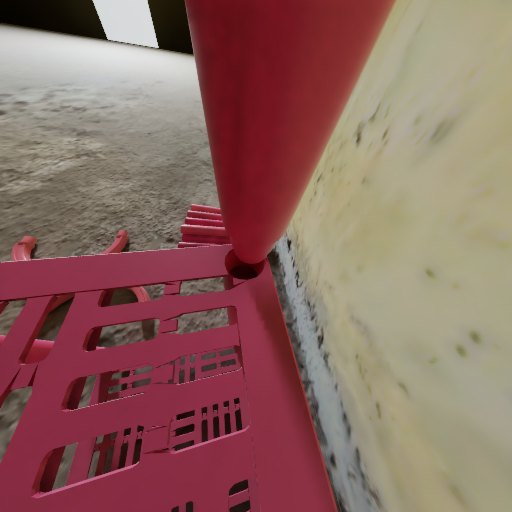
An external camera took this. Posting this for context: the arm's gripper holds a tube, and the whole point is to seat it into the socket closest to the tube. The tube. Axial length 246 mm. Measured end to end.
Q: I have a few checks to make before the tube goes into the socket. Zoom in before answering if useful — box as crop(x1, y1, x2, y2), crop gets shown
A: crop(120, 70, 380, 330)
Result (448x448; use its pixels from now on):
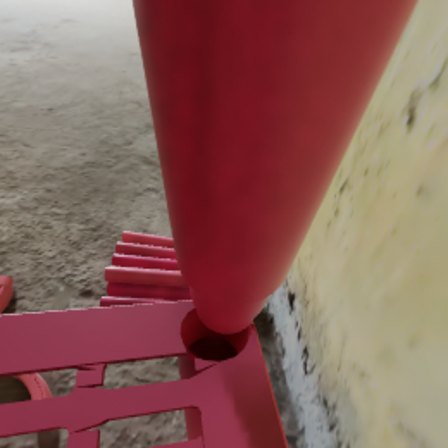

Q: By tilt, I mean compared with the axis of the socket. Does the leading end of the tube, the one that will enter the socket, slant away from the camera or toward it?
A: away

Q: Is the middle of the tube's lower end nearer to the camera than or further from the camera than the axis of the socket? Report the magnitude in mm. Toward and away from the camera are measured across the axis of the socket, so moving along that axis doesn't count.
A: further, 5 mm

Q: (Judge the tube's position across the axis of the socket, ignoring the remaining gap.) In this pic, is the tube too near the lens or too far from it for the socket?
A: Too far

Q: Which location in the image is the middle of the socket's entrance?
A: (215, 330)

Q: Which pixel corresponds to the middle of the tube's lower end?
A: (226, 306)

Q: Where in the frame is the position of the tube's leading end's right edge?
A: (256, 309)

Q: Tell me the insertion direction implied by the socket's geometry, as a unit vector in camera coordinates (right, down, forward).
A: [-0.12, 0.56, 0.82]

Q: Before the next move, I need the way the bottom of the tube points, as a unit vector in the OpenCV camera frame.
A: [-0.09, 0.41, 0.91]

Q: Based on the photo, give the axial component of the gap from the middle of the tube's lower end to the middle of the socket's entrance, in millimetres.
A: 7 mm

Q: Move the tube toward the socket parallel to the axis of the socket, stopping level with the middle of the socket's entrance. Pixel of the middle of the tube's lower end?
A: (224, 319)
